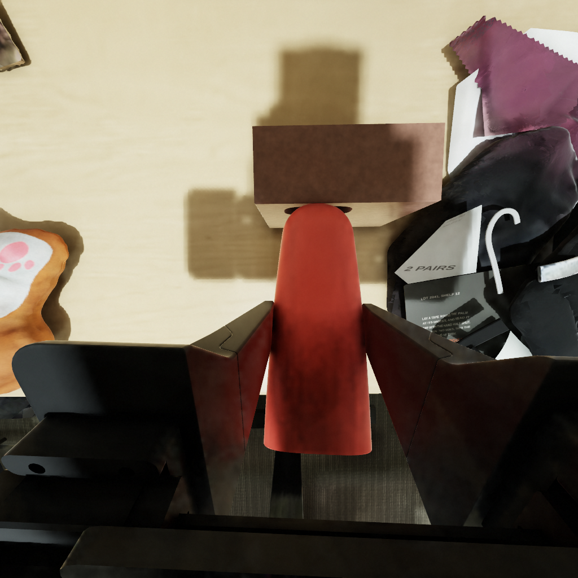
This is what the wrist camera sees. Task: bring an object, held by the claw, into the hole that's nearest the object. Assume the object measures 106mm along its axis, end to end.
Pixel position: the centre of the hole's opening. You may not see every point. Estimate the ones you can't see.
(317,210)
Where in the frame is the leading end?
(317,209)
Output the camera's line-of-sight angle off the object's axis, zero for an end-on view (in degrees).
57.4°
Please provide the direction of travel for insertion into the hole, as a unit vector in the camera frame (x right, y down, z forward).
[-0.01, -0.99, -0.10]
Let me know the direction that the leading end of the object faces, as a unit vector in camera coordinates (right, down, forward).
[0.03, -0.97, 0.25]
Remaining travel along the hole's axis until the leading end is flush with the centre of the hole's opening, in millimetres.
1.4 mm
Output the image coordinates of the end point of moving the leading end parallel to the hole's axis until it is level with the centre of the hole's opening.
(317,206)
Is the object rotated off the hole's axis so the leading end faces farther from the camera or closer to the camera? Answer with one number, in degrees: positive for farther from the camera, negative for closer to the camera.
20.4
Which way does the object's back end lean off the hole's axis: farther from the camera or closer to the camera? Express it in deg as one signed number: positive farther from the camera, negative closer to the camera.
-20.4
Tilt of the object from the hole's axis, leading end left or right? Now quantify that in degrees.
right, 0.1°
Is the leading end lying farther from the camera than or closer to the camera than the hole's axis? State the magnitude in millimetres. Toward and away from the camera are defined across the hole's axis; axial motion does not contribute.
Hard to tell from this view: somewhere between 15.0 mm closer and 4.0 mm closer. I'd look again from closer, or from another side.
